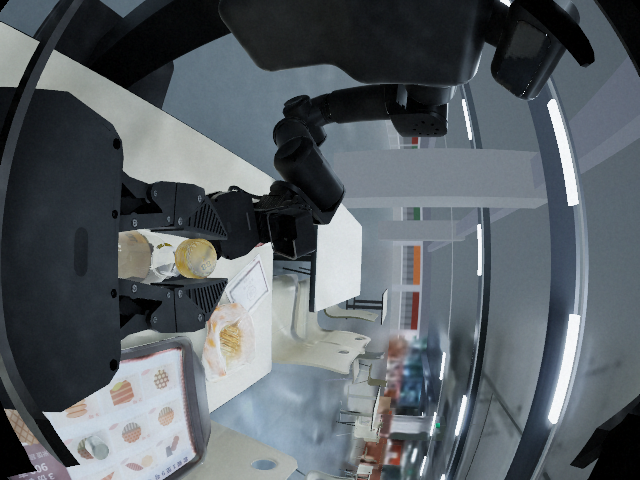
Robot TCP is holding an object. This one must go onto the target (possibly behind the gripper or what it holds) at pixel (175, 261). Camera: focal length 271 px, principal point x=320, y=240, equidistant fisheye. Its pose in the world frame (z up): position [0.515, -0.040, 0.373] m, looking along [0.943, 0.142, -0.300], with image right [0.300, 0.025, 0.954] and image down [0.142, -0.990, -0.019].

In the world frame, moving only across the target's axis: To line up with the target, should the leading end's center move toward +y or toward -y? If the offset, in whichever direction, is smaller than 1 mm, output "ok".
-y
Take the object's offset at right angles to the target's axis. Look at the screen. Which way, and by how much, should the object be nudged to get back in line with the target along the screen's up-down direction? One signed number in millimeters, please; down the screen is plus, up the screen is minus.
+3 mm
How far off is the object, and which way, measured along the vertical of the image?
3 mm toward the top
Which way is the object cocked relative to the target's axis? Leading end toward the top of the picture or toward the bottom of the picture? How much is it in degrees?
0°
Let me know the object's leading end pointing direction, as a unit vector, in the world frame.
[0.21, 0.01, -0.98]
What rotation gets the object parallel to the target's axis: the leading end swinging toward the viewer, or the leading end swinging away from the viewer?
Toward
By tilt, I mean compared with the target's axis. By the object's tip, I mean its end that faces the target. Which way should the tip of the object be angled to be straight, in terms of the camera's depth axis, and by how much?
Toward the camera, 12°
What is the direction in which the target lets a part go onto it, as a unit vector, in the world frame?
[0.00, 0.00, -1.00]
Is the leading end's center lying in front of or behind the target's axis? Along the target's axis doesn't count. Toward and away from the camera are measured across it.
In front
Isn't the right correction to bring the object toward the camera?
No
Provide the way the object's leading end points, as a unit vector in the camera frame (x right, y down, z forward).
[-0.87, 0.04, 0.49]
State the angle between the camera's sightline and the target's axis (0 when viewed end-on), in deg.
42°
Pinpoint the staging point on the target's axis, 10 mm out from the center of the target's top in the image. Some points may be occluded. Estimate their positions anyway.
x=183, y=262
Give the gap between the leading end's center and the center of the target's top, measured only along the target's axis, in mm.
23 mm
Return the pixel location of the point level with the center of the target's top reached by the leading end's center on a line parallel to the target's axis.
x=172, y=257
